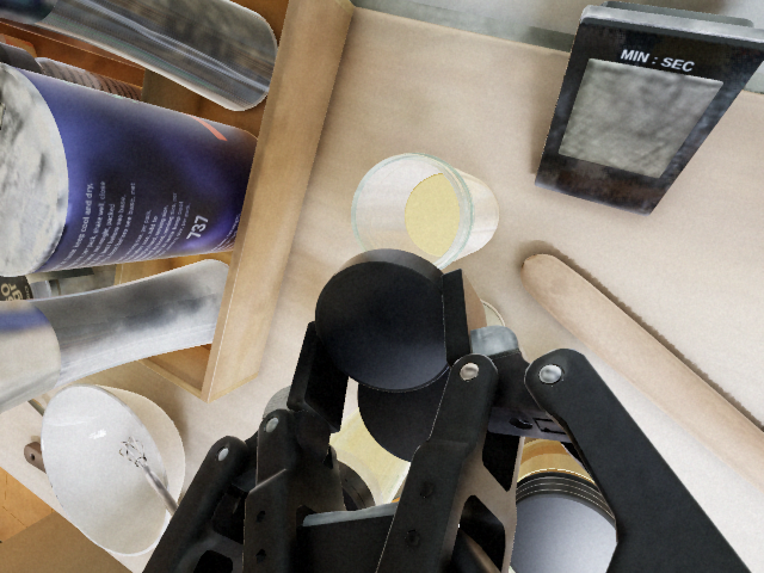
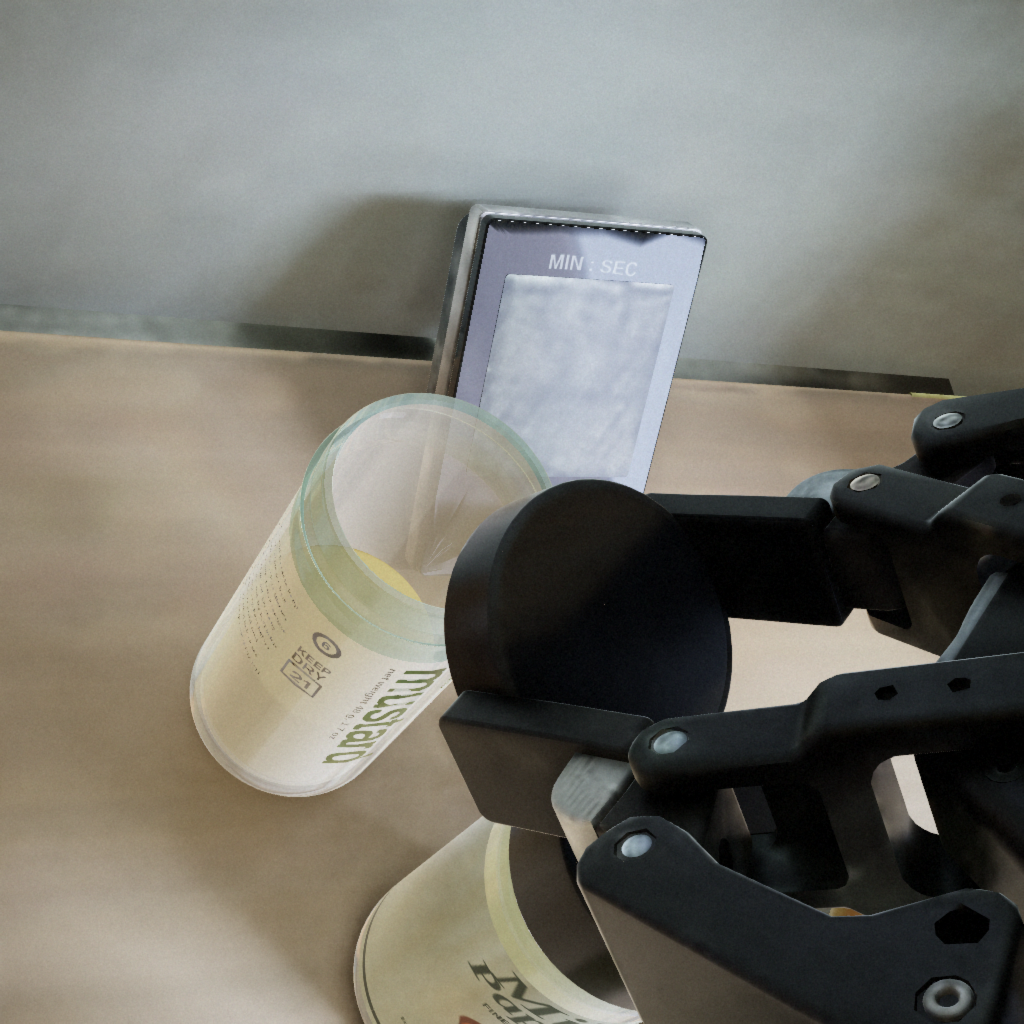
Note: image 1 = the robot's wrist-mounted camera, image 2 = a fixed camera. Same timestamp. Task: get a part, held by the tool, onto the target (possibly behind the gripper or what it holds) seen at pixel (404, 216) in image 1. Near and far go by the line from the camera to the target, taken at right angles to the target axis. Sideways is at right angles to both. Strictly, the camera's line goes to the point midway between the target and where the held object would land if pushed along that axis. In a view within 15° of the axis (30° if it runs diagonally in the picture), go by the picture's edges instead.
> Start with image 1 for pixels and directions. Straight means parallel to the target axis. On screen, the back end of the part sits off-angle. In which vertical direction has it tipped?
Down

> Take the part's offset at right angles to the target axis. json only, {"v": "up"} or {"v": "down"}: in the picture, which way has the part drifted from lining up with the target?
{"v": "down"}

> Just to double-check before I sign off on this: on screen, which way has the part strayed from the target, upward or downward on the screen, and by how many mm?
Downward, 33 mm

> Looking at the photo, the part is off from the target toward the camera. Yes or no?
No

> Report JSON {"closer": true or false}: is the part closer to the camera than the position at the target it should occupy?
{"closer": false}

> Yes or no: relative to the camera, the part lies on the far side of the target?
Yes
